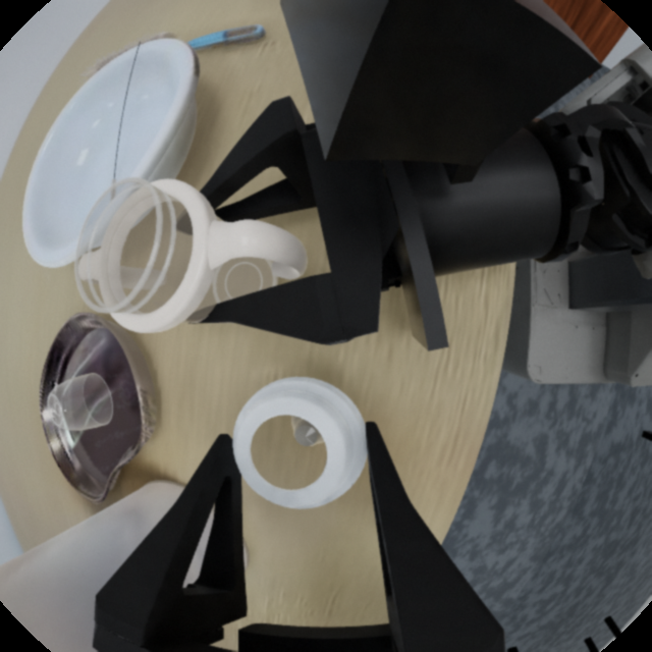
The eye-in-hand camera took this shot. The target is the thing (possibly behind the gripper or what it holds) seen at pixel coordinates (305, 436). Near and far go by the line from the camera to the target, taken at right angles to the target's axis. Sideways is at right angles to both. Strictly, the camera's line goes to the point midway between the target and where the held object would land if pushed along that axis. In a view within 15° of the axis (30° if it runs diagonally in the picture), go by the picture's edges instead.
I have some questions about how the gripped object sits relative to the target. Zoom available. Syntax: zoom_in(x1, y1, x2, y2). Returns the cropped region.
zoom_in(230, 370, 420, 560)
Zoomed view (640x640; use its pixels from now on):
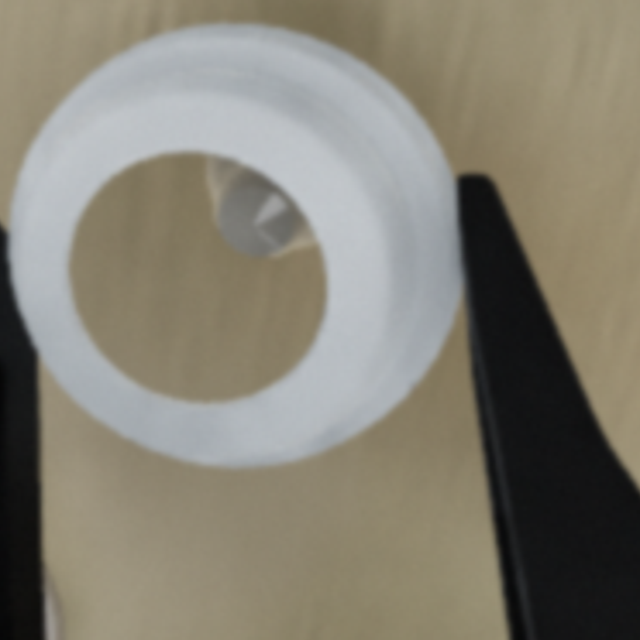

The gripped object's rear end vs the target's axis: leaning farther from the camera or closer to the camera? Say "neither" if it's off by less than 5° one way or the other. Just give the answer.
Closer

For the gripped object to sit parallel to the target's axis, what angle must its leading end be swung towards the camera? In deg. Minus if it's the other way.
14

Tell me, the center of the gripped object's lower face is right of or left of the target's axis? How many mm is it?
Left, 0.4 mm

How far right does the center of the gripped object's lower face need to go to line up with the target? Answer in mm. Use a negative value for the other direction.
0.4

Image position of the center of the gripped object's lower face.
[237, 244]

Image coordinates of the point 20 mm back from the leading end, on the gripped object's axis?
[200, 276]

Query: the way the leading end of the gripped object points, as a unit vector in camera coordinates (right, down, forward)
[0.10, 0.23, 0.97]

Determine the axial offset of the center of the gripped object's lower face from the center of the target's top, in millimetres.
7.5 mm

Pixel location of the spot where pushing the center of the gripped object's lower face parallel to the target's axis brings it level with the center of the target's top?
[252, 221]
